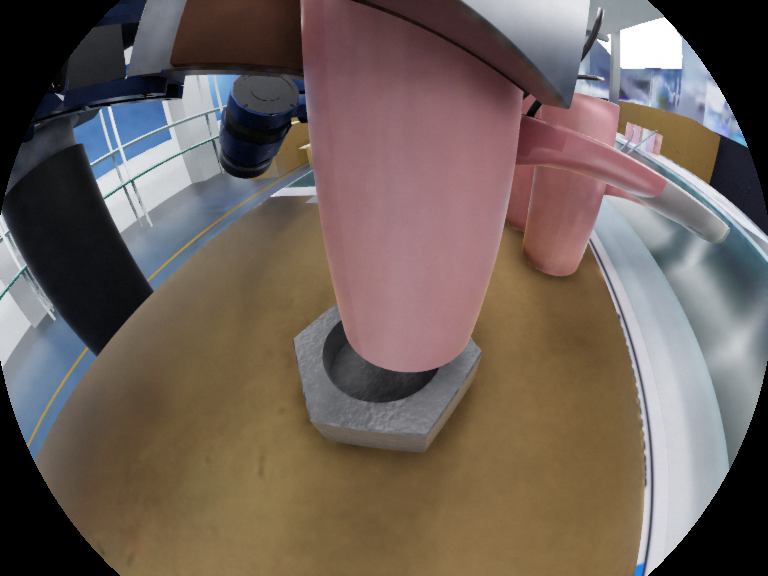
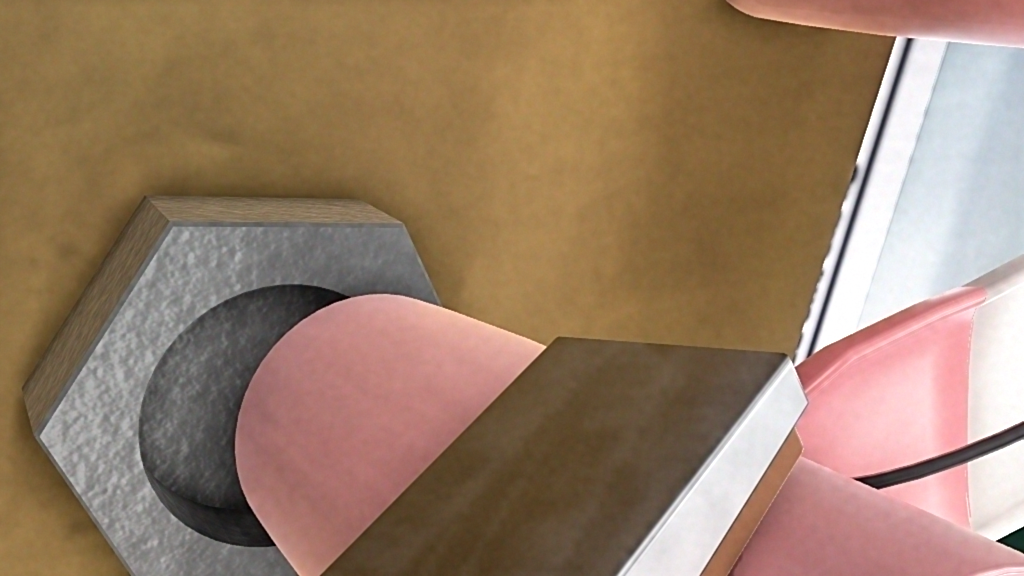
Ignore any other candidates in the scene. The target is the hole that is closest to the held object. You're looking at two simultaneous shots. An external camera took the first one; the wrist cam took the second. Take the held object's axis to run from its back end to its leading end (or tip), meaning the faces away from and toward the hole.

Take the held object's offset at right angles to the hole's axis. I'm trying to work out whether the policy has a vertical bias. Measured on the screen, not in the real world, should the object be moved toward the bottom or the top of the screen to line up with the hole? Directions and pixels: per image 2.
Bottom

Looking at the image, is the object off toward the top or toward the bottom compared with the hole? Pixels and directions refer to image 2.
It's off toward the top of the image.

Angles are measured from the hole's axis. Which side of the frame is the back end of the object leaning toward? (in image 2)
Right

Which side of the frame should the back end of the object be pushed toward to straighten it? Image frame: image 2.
Left

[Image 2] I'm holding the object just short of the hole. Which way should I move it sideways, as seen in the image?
Left.

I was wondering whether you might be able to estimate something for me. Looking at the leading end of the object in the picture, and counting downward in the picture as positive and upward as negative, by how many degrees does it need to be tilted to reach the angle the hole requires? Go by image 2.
-3°

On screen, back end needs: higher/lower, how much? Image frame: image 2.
Lower, 3°
